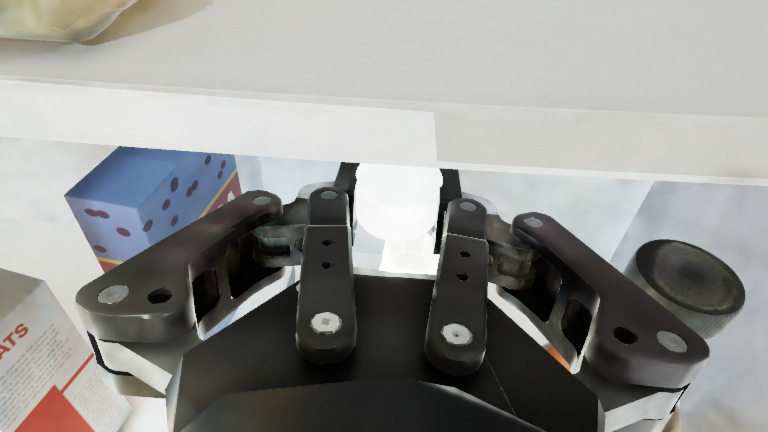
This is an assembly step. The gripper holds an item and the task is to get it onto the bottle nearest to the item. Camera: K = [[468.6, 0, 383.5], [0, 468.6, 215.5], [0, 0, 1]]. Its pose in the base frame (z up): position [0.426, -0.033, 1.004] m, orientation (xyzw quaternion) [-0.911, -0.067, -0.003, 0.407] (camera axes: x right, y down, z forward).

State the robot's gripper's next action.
Tilt the item's back end 7.2 degrees further from the camera, pivoting on its lower end. Move the item 8.4 mm to the right and 3.1 mm further from the camera. Then slide it straight on.
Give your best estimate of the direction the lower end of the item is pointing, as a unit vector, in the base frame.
[-0.01, 0.12, -0.99]
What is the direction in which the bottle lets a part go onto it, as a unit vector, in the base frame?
[0.00, 0.00, -1.00]
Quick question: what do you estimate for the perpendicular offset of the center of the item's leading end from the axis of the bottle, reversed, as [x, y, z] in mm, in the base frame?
[8.4, 3.1, 0.0]
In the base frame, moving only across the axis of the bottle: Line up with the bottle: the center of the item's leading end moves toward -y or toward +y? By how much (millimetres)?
+y, 3.1 mm
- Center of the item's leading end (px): (396, 209)
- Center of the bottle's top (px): (412, 250)
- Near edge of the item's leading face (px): (391, 241)
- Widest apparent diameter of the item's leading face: 83 px
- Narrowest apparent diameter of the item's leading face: 62 px
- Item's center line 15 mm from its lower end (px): (399, 179)
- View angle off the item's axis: 41.8 degrees
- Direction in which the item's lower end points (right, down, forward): [-0.05, 0.65, 0.76]
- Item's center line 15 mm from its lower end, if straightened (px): (399, 176)
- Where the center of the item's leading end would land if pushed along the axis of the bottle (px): (391, 253)
